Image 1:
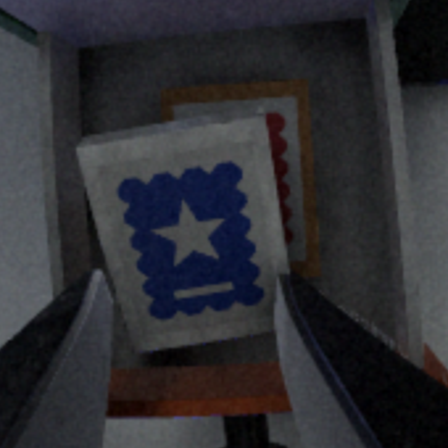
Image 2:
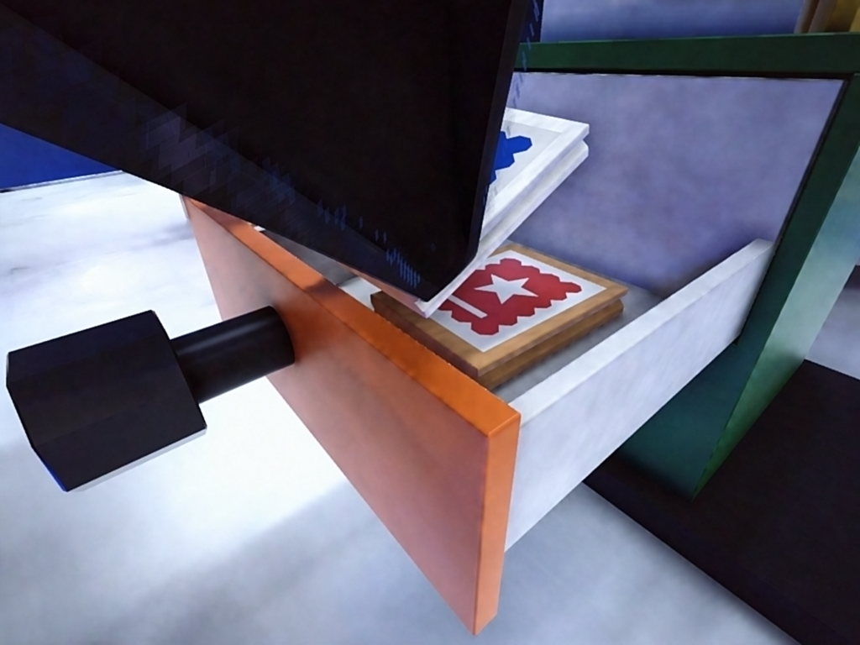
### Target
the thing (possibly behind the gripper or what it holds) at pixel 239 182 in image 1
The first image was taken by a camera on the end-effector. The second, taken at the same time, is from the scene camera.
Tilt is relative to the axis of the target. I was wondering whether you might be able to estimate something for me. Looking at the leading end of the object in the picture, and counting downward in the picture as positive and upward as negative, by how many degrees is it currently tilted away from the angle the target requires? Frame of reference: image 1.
-22.8°
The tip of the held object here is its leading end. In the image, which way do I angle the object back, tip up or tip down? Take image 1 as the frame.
Tip down
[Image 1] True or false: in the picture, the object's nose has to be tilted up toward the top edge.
False
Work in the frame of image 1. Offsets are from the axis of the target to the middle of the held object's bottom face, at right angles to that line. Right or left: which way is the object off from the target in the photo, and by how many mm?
Left, 6.5 mm
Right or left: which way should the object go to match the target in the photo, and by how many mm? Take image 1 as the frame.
Right, 6.5 mm
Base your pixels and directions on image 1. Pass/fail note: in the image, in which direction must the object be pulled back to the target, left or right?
Right
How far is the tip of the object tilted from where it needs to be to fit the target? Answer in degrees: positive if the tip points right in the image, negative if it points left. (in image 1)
-8.8°
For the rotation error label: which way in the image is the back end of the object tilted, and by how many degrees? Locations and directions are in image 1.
Right, 8.8°
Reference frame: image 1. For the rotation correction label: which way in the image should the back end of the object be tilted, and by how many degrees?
Left, 8.8°
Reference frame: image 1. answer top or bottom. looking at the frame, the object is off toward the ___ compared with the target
bottom
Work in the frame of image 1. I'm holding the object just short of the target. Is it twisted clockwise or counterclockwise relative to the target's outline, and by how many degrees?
Counterclockwise, 6.0 degrees.
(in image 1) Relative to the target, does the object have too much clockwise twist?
No.
